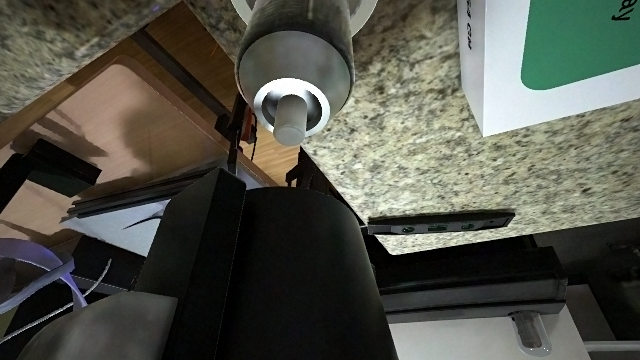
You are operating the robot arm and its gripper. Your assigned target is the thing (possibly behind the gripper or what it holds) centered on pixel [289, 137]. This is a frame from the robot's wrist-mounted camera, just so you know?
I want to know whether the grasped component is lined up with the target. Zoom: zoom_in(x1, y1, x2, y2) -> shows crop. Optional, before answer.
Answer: zoom_in(130, 20, 470, 360)
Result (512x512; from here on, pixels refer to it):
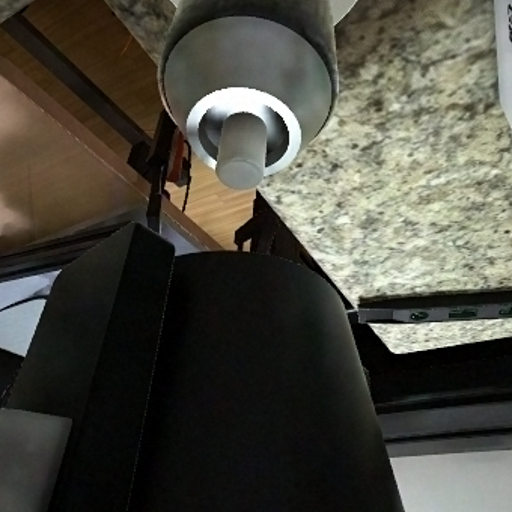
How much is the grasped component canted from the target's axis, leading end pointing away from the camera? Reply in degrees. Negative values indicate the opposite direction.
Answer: 12.3
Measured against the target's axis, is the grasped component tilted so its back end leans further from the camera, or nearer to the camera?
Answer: Nearer
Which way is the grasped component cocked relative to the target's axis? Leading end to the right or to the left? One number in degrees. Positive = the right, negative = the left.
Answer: -7.3
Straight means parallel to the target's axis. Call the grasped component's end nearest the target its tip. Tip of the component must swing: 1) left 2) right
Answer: 2
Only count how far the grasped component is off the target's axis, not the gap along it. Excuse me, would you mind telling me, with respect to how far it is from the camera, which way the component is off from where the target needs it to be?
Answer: Too far from the camera
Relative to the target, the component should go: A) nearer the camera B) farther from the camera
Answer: A
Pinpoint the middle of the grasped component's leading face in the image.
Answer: (220, 341)
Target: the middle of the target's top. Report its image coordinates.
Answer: (239, 176)
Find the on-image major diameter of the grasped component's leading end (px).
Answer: 265
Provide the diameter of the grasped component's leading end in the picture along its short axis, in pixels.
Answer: 154
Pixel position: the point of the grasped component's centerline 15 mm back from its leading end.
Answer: (223, 413)
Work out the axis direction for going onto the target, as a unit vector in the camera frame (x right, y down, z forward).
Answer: [0.02, -0.81, 0.59]
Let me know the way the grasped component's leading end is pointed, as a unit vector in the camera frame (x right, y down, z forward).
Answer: [-0.14, -0.68, 0.72]
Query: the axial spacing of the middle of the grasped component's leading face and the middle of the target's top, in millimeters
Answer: 40
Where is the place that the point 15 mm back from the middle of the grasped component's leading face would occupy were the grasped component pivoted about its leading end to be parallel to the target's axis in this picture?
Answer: (211, 420)
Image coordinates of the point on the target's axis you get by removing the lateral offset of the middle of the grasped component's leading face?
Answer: (221, 328)
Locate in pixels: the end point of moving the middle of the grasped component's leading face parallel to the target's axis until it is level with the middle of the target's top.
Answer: (237, 193)
